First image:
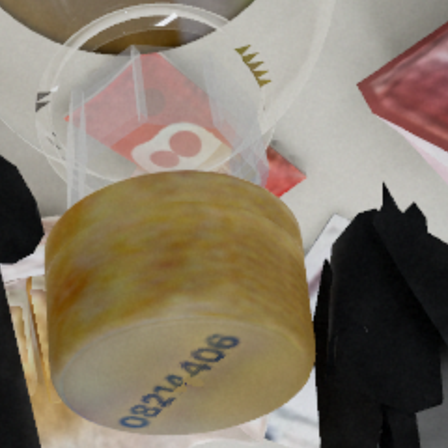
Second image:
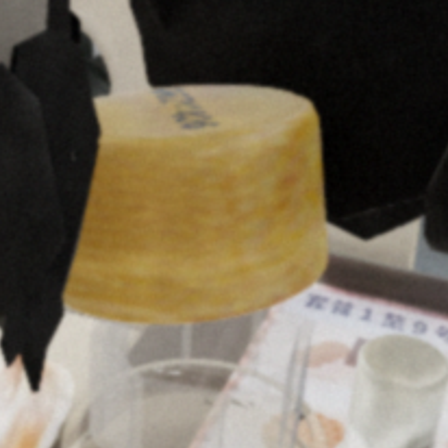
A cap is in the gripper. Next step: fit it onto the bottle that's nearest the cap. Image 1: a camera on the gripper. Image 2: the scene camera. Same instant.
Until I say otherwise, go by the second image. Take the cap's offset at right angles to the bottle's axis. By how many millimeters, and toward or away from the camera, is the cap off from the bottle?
2 mm away from the camera.

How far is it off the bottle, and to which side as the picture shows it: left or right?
2 mm to the left

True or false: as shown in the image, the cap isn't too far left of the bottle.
False

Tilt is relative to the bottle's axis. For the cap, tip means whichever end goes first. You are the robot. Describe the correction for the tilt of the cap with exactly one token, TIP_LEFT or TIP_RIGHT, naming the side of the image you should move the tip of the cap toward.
TIP_LEFT

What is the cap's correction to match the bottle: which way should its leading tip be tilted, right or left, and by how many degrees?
Left, 9 degrees

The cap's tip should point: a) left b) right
a

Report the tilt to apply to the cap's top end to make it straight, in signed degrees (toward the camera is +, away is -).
+10°

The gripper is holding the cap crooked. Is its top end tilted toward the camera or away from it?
away
